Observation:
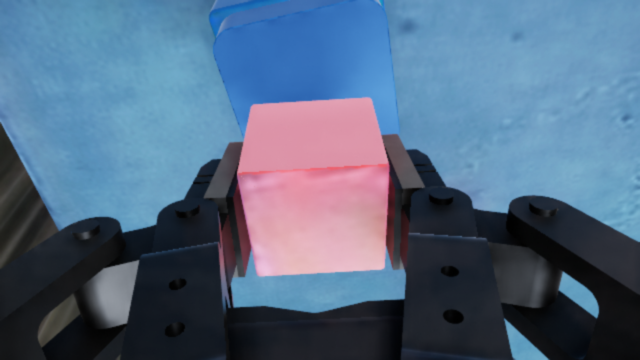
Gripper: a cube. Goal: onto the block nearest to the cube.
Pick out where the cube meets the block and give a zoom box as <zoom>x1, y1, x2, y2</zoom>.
<zoom>160, 0, 490, 330</zoom>
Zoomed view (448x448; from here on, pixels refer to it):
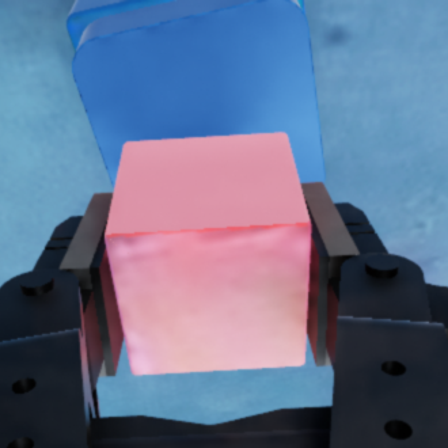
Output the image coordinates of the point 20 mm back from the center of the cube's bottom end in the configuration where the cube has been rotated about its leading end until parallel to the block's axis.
(214, 257)
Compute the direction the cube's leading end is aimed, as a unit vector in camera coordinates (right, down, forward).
[-0.03, -0.59, 0.81]
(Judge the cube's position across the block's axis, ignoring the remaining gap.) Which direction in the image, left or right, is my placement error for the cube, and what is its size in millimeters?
Left, 1.0 mm
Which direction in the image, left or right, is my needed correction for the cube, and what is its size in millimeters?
Right, 1.0 mm
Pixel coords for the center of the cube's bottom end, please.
(210, 204)
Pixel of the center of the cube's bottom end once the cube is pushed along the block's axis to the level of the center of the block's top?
(204, 141)
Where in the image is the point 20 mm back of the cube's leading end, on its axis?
(211, 257)
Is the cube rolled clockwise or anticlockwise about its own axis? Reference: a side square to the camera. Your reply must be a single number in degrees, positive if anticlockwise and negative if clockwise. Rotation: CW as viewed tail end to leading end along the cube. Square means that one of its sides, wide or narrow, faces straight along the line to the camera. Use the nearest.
2
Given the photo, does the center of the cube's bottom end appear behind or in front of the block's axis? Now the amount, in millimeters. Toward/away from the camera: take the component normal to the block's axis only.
3.3 mm behind
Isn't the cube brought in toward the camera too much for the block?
No
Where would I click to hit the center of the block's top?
(207, 129)
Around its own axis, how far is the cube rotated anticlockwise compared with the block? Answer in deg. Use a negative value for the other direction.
-9
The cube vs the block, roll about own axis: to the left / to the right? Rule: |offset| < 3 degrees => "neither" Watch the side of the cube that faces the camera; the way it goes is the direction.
Right
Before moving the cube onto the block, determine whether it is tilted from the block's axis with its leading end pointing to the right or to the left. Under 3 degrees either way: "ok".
ok
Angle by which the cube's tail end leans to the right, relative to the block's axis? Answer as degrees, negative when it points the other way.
-1
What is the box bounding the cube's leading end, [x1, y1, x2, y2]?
[122, 130, 287, 268]
